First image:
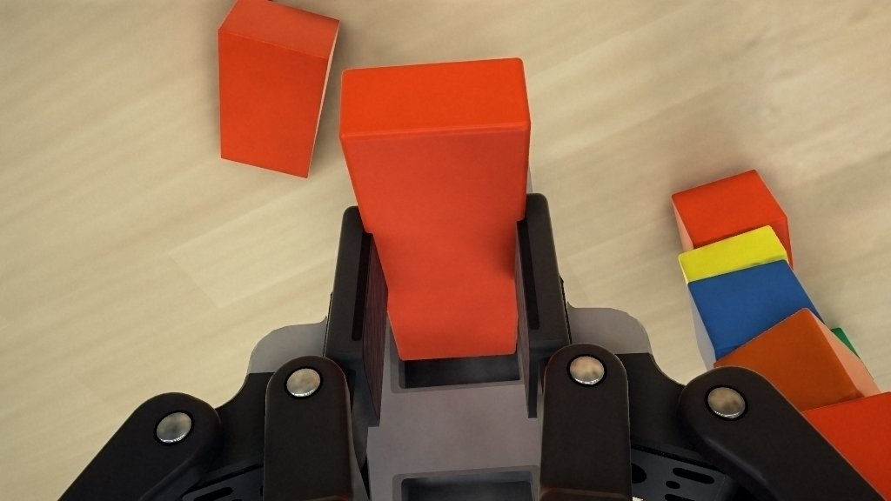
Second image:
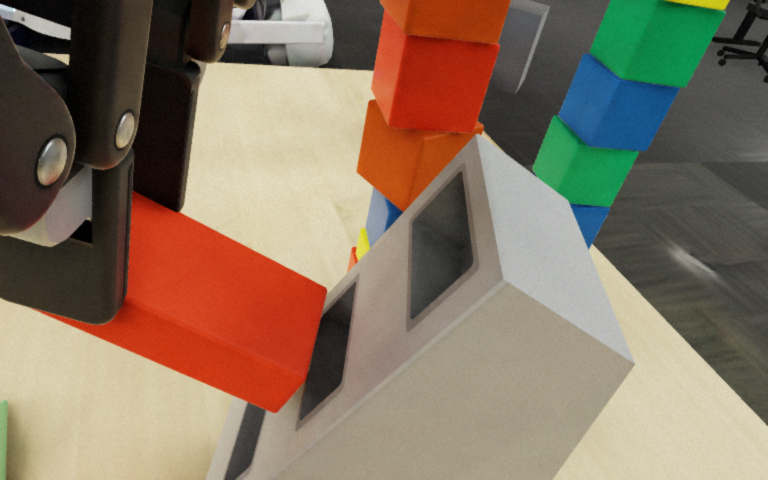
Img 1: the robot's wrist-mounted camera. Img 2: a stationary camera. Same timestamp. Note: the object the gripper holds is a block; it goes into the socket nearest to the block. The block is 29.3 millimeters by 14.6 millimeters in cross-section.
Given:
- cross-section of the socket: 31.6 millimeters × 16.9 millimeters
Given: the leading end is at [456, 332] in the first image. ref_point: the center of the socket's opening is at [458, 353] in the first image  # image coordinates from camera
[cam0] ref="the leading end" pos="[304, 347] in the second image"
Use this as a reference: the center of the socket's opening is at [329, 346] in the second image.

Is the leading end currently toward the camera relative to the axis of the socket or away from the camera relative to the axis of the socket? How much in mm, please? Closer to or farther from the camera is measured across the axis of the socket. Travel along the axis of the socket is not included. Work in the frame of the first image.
4.1 mm away
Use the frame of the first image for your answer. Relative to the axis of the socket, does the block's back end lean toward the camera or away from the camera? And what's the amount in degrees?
3.5 degrees away
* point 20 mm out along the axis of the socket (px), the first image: [453, 324]
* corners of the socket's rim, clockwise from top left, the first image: [397, 327], [516, 318], [522, 380], [398, 389]
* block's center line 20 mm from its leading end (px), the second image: [225, 310]
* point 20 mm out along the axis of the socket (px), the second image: [253, 306]
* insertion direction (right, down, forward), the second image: [0.81, 0.50, 0.32]
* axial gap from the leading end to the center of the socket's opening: 4.3 mm
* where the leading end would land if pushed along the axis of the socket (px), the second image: [320, 355]
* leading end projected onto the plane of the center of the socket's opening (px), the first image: [457, 338]
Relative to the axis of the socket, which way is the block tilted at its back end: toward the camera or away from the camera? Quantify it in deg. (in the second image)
3.6 degrees away
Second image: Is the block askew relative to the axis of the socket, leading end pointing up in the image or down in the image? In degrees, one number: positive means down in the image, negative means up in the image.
-1.5
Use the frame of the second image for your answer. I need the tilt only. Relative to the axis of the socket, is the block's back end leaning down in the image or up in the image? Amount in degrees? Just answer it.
1.5 degrees down
